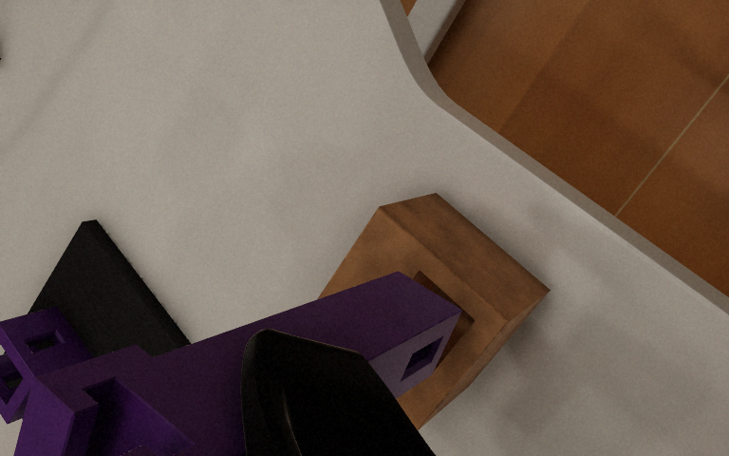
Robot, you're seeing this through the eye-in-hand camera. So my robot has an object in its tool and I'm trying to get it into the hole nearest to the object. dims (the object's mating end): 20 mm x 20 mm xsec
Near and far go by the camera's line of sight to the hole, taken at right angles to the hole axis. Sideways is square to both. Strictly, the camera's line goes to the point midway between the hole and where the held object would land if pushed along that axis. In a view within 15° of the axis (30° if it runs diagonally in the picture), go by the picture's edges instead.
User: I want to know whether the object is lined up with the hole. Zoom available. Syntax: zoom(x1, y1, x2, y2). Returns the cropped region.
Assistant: zoom(310, 176, 590, 456)
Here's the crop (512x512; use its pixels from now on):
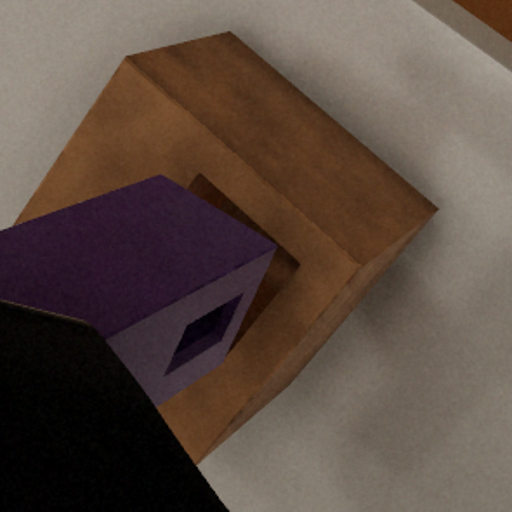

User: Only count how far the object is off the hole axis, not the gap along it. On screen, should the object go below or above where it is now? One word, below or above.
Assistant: below

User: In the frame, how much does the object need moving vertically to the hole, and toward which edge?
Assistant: 1.2 mm, toward the bottom edge

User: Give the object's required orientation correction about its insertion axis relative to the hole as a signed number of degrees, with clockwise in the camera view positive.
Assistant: 12°

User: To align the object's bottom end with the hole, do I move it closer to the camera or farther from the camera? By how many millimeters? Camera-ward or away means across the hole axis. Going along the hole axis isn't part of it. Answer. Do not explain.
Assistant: Farther, 7.3 mm

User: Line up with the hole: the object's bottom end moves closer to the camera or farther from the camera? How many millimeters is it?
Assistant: Farther, 7.3 mm

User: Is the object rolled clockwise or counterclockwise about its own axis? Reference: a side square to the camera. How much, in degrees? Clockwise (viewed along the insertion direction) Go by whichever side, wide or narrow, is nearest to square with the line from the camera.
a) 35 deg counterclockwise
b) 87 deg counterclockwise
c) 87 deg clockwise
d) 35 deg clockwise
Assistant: a

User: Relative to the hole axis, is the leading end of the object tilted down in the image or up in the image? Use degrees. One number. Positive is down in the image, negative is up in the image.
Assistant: 2

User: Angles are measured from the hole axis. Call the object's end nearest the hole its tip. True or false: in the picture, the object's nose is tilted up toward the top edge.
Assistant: False
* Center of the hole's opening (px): (212, 265)
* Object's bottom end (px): (196, 265)
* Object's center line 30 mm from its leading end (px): (88, 319)
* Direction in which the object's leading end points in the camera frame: [0.51, -0.11, 0.85]
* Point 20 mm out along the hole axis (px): (152, 300)
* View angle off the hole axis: 30 deg
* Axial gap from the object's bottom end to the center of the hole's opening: 16.8 mm
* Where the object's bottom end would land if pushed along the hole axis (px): (244, 238)
